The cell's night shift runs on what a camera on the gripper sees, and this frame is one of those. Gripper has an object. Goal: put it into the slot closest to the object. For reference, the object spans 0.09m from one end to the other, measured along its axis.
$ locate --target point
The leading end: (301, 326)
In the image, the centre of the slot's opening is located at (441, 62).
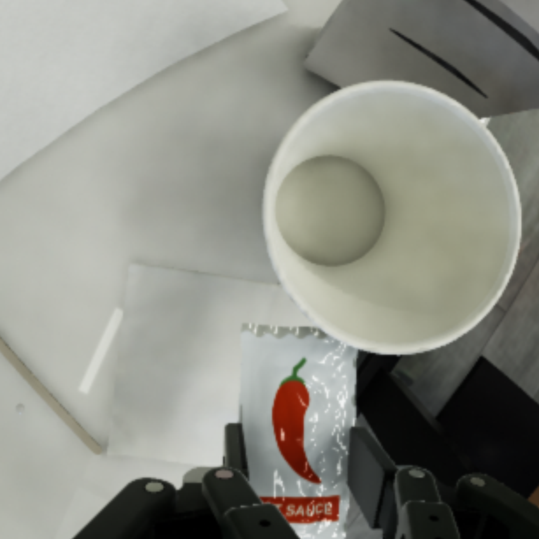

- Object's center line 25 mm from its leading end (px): (298, 394)

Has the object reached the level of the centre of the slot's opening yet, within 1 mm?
No
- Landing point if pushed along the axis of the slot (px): (441, 62)

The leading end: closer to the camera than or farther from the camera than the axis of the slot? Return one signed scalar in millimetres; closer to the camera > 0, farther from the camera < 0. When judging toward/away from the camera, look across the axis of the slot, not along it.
-0.7

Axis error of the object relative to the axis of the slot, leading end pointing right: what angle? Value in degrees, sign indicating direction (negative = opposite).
-27

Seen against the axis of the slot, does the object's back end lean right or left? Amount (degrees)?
27 deg right

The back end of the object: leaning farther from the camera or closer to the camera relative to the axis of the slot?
Closer

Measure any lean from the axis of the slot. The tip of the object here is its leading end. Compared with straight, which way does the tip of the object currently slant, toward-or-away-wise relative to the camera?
Away from the camera
